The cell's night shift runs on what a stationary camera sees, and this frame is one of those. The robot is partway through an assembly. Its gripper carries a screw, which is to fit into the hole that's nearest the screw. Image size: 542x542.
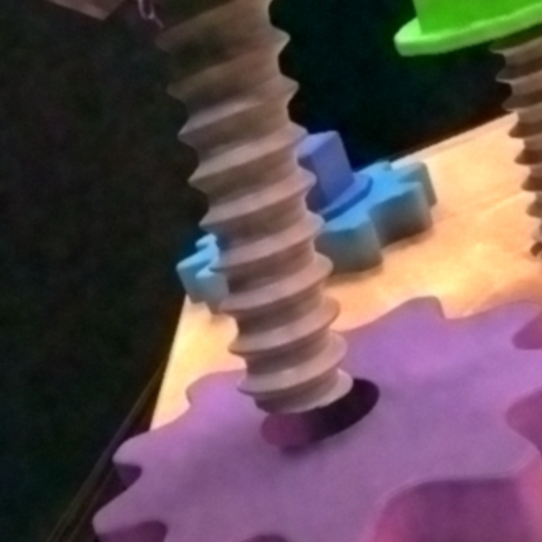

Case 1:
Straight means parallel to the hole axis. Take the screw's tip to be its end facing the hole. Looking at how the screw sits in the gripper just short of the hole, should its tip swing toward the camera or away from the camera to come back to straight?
Its tip should swing 4° away from the camera.
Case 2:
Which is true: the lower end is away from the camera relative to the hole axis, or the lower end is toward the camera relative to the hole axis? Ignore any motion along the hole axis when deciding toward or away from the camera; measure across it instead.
toward
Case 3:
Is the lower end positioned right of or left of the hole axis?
left
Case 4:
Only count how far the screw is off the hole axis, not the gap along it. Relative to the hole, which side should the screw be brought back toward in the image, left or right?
Right
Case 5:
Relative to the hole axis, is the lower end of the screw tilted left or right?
left
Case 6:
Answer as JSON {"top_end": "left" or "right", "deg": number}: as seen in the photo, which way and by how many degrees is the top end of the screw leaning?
{"top_end": "right", "deg": 10}
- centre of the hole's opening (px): (317, 410)
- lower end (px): (299, 394)
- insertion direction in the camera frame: [0.40, 0.84, 0.36]
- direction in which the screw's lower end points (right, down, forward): [0.24, 0.92, 0.31]
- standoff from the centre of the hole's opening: 5 mm
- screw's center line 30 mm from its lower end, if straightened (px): (178, 99)
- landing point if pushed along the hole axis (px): (316, 435)
